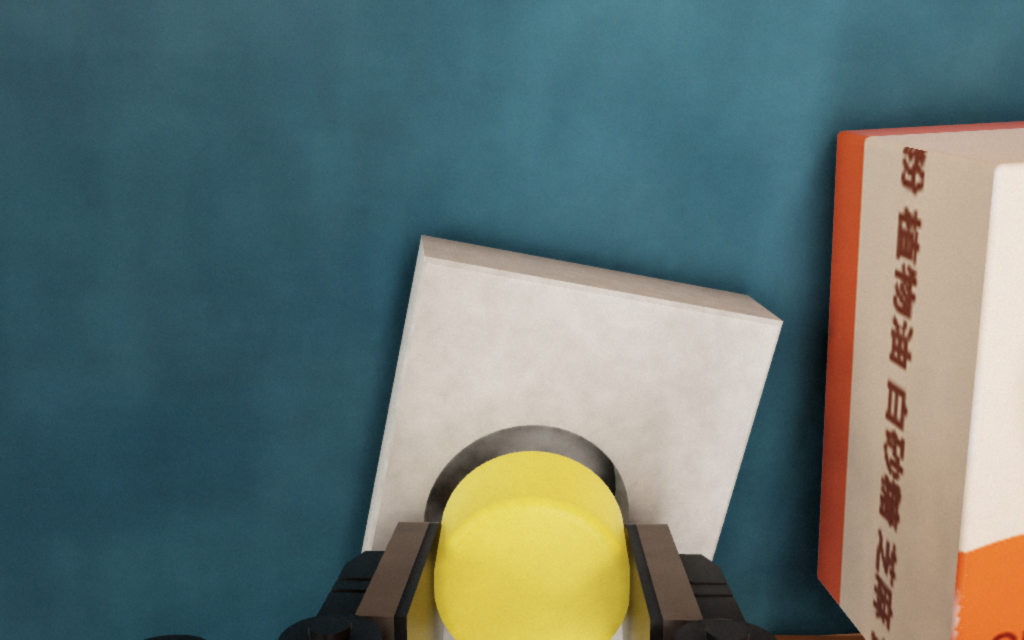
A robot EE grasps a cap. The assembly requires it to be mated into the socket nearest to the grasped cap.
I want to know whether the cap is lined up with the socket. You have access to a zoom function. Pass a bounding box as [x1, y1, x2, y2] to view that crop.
[320, 270, 690, 640]
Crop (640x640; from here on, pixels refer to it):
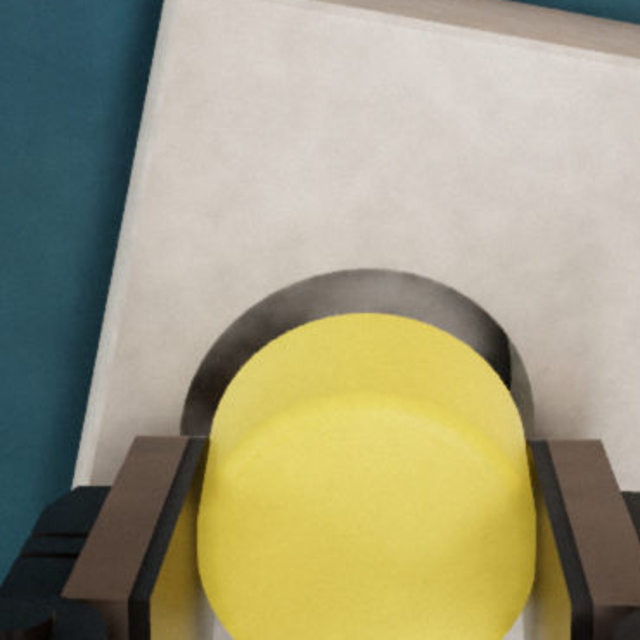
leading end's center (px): (367, 457)
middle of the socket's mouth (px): (359, 434)
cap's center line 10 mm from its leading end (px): (366, 511)
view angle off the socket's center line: 29 deg
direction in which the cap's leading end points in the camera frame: [0.02, -0.29, 0.96]
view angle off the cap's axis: 29 deg
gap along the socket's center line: 3.4 mm
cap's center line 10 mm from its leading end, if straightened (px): (381, 511)
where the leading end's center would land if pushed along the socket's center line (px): (362, 440)
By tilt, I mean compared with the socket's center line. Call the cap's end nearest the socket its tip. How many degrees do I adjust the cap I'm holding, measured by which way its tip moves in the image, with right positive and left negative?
-8°
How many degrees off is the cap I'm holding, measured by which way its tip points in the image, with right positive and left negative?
8°
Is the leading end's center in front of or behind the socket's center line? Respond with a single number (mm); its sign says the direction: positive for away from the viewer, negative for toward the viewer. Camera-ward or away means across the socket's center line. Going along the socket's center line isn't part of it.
+0.7
